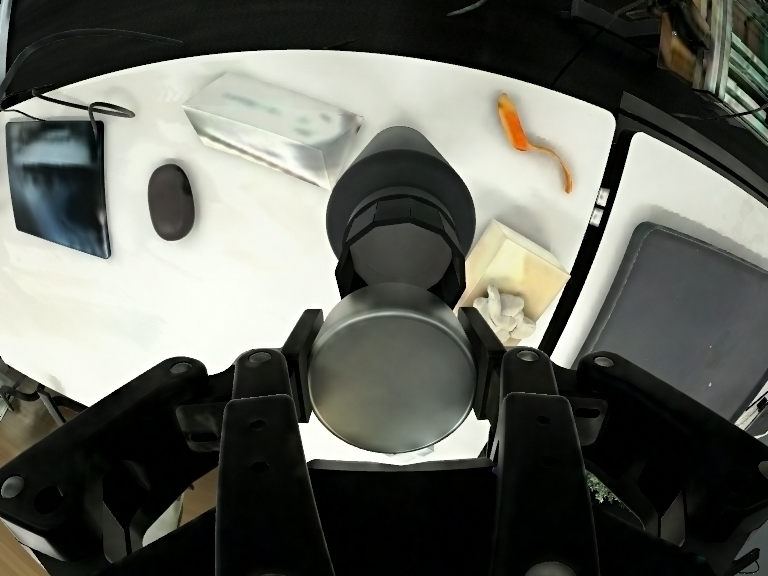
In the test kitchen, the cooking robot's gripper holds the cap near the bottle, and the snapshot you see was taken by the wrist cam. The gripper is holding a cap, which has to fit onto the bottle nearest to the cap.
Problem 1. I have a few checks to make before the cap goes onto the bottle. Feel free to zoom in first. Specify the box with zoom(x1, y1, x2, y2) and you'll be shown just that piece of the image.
zoom(240, 100, 550, 410)
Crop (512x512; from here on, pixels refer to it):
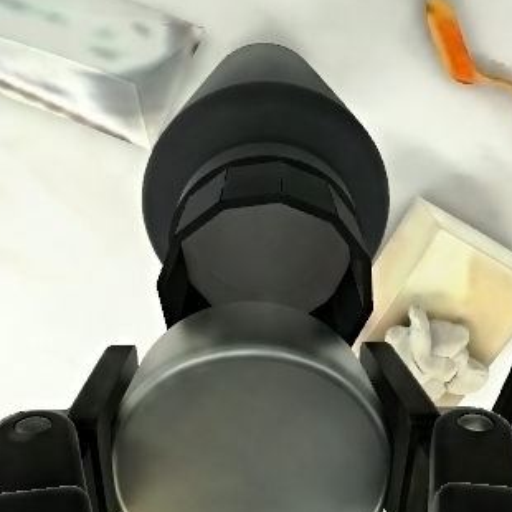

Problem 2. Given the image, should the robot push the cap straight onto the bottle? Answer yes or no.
No. Tilt the cap's back end 14.2° further from the camera, pivoting on its leading end. Move the cap 2.8 mm to the right and 22.0 mm nearer to the camera. Then guide it straight on.
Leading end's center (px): [250, 419]
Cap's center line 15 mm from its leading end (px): [249, 456]
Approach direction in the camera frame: [0.04, -0.50, 0.86]
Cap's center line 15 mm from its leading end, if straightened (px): [248, 472]
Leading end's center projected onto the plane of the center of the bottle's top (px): [251, 385]
